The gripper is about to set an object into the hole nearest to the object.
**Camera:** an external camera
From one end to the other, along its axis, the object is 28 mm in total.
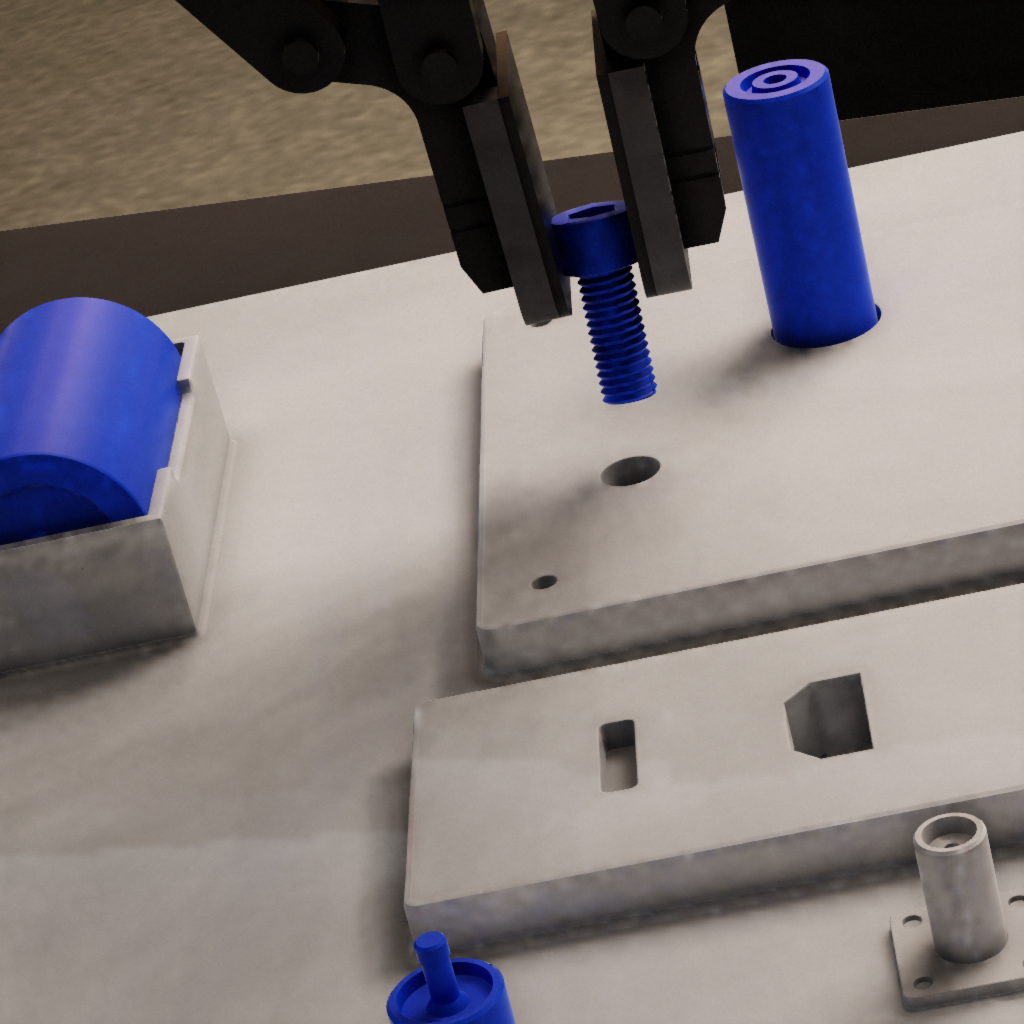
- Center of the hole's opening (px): (629, 470)
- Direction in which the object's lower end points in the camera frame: [0.21, 0.94, 0.27]
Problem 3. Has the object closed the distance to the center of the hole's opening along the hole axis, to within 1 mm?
No
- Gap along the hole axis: 10 mm
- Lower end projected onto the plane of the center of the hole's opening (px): (645, 459)
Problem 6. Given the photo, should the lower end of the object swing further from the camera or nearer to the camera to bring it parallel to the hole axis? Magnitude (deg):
Further, 11°
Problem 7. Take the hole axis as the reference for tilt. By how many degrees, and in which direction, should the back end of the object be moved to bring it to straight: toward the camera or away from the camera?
11°, toward the camera
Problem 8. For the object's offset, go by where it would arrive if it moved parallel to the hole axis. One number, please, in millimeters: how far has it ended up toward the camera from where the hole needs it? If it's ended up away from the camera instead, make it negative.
-2 mm
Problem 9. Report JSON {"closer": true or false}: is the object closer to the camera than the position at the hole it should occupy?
{"closer": false}
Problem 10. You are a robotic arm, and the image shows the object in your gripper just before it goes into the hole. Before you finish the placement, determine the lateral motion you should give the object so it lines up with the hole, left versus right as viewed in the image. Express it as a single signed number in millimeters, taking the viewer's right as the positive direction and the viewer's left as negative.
-3 mm
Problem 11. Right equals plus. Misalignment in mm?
3 mm
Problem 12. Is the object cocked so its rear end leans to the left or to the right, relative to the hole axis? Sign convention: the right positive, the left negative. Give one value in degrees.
+1
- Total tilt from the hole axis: 11°
